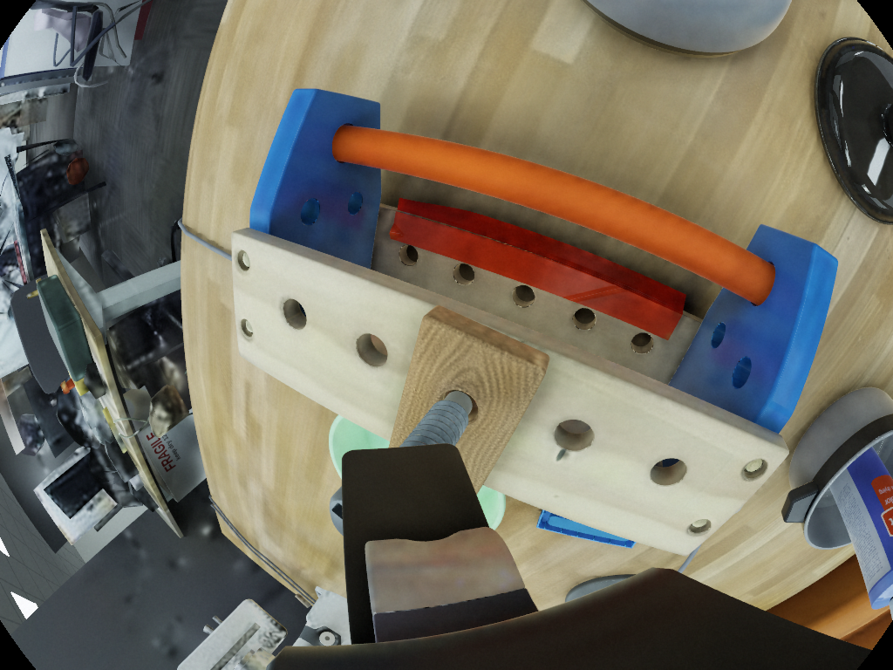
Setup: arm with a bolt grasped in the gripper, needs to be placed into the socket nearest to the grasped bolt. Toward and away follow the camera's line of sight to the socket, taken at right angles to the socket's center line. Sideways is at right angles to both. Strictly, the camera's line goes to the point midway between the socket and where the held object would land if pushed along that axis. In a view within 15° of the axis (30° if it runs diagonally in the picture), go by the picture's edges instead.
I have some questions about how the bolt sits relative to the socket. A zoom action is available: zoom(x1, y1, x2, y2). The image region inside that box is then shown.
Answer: zoom(390, 310, 560, 480)
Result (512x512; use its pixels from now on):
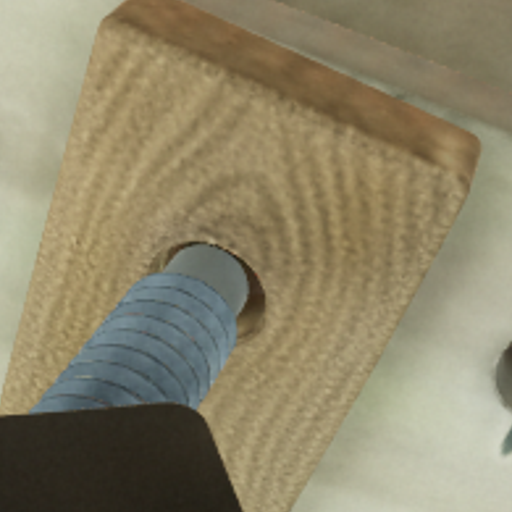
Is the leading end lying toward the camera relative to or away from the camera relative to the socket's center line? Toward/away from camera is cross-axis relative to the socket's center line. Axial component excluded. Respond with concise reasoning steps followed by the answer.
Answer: Leading end at [210, 279], socket at [206, 295]
Gap along the axis ≈ 7.6 mm
Pushed straight in, it lands at [235, 239]
Its miss has a component of 62.8 px toward the camera
Scale that way ≈ 7.21 px/mm
Offset = 62.8 / 7.21 = 8.7 mm
Answer: toward
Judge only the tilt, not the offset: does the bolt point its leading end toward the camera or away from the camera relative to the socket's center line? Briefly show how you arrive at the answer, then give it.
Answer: If it were straight, the bolt would be seen about 40° from end-on
It's seen about 37° from end-on
Its tail end leans 40 - 37 = 3° toward the camera, so its leading end points away from the camera
Answer: away
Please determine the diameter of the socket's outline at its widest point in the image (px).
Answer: 121 px
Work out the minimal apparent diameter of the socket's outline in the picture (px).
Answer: 91 px
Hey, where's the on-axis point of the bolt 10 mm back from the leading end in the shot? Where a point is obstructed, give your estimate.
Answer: [172, 333]
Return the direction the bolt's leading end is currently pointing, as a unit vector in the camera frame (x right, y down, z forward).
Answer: [0.37, -0.34, 0.86]
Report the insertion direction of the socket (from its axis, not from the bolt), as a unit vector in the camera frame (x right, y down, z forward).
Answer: [0.38, -0.40, 0.84]
